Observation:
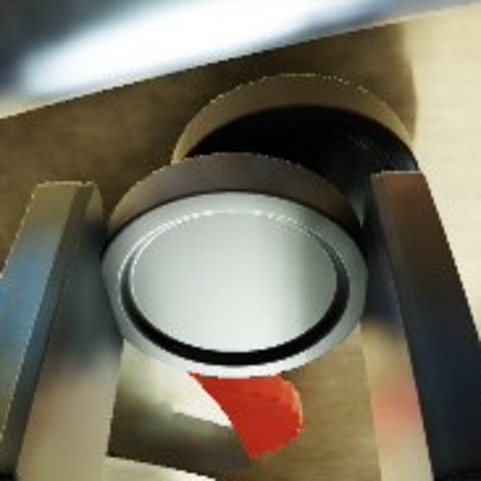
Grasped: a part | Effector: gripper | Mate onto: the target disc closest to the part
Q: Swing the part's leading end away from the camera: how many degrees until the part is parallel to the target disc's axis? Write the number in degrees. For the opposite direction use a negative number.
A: -4
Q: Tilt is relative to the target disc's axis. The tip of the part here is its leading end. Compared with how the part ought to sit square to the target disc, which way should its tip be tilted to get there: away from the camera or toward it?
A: Toward it
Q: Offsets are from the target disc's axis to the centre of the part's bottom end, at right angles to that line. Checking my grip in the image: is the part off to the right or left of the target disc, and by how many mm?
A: Left, 8.0 mm
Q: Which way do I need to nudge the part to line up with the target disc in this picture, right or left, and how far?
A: Right, 8.0 mm
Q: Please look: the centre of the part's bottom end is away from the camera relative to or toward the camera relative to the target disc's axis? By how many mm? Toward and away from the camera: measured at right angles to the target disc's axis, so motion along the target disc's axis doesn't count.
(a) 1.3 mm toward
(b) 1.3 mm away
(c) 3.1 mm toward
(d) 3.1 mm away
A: d
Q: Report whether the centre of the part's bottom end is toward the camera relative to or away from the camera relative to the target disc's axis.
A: Away
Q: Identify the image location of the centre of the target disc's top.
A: (297,212)
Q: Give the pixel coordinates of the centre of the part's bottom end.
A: (234,258)
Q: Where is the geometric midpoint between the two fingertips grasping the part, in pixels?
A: (232,238)
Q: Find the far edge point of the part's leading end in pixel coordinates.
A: (242,339)
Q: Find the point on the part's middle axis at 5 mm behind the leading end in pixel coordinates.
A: (233,288)
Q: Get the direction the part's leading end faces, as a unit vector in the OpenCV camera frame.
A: [0.02, -0.62, 0.78]
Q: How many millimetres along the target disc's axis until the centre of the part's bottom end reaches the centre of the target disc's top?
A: 4.4 mm
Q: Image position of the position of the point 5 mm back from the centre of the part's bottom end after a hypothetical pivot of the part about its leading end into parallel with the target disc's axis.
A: (234,290)
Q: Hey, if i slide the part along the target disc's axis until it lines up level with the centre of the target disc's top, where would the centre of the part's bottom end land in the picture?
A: (234,233)
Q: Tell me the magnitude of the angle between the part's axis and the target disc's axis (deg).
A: 4
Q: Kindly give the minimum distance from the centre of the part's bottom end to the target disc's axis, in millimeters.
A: 8.6
